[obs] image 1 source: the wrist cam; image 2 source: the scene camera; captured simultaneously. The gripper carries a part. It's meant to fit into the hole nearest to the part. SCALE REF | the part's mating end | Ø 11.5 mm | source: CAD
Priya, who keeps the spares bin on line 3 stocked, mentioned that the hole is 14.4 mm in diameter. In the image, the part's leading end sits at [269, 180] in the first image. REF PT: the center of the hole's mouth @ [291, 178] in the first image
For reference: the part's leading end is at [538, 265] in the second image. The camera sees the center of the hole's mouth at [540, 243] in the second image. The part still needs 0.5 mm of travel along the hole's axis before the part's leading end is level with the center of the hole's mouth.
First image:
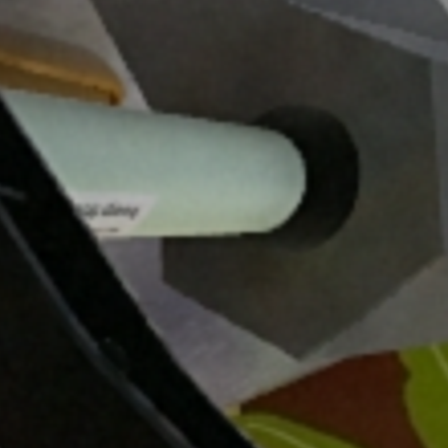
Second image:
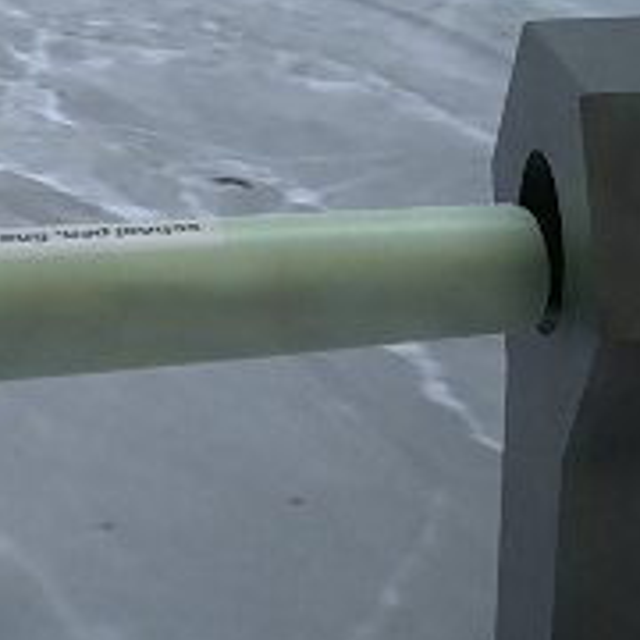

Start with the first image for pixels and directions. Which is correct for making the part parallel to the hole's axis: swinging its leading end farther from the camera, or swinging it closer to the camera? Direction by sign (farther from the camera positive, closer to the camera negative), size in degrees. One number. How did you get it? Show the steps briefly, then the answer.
Leading end at [269, 180]
20 mm back along its center line: [139, 174]
If it were straight, that would be at [150, 170]
The difference has a component of 9.8 px farther from the camera
At about 9.84 px/mm, that's 9.8 / 9.84 = 1.0 mm
Its back end leans asin(1.0 / 20) = 3° that way, so its leading end points closer to the camera
Answer: 3

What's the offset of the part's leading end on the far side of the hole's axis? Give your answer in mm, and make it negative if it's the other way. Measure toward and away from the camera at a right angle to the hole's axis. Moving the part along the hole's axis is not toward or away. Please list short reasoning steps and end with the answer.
The first image: leading end at [269, 180], hole at [291, 178]
The second image: leading end at [538, 265], hole at [540, 243]
Let g be the gap along the axis, d the offset away from the first image's camera, and s the offset downward in the first image
s ≈ 0.4 mm
In the first image it looks 2.1 mm out along the axis: 0.49 g + 0.87 d = 2.1
In the second image it looks 0.2 mm out along the axis: 0.97 g - 0.1 d - 0.21 s = 0.2
Solving: g = 0.5 mm, d = 2.1 mm
Answer: 2.1
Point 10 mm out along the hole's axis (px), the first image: [237, 174]
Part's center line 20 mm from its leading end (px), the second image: [276, 284]
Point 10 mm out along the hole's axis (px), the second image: [409, 247]
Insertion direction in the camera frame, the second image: [1.00, -0.04, -0.03]
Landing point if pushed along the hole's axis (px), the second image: [545, 265]
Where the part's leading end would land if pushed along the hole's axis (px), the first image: [272, 180]

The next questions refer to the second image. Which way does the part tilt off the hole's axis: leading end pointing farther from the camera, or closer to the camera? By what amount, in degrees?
2° farther

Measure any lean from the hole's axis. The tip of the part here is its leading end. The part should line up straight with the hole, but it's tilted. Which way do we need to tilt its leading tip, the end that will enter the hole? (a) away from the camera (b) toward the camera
b

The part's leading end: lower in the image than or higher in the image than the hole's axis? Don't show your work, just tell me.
Lower

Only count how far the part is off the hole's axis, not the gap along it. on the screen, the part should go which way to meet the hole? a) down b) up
b
